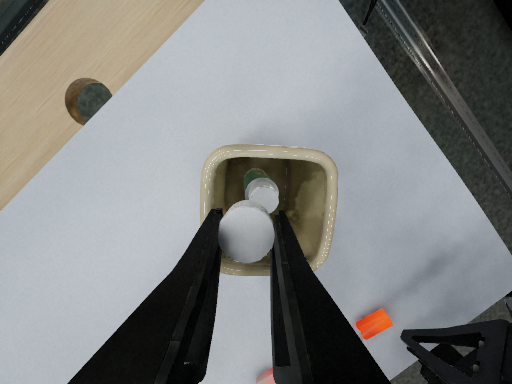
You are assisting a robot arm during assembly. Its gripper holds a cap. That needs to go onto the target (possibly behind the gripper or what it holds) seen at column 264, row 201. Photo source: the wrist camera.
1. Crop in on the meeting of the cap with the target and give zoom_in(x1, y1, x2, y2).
zoom_in(190, 170, 300, 280)
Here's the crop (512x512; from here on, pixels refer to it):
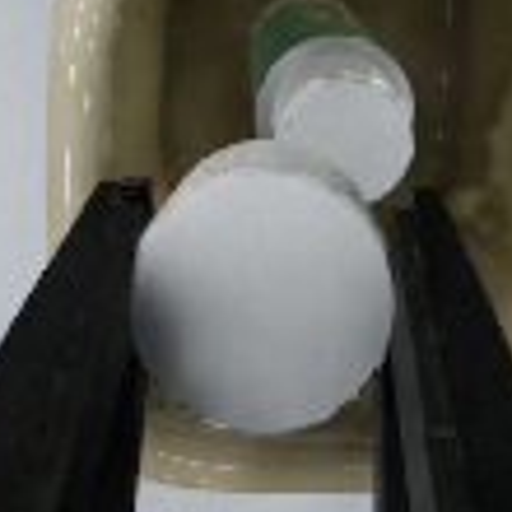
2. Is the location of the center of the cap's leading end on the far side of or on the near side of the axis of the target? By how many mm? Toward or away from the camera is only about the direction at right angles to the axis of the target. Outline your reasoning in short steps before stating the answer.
Leading end at (268, 245), target at (348, 145)
Gap along the axis ≈ 20.2 mm
Pushed straight on, it lands at (263, 194)
Its miss has a component of 27.7 px to the far side
Scale that way ≈ 7.04 px/mm
Offset = 27.7 / 7.04 = 3.9 mm
Answer: far side, 3.9 mm
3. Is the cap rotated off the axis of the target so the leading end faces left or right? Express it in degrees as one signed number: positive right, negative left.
1
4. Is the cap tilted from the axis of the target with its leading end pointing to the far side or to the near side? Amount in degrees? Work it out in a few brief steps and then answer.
If it were straight, the cap would be seen about 20° from end-on
It's seen about 12° from end-on
Its tail end leans 20 - 12 = 8° to the near side, so its leading end points to the far side
Answer: far side, 8 degrees
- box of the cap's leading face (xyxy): [161, 140, 374, 349]
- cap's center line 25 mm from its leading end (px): (262, 303)
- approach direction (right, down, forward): [-0.07, -0.20, 0.98]
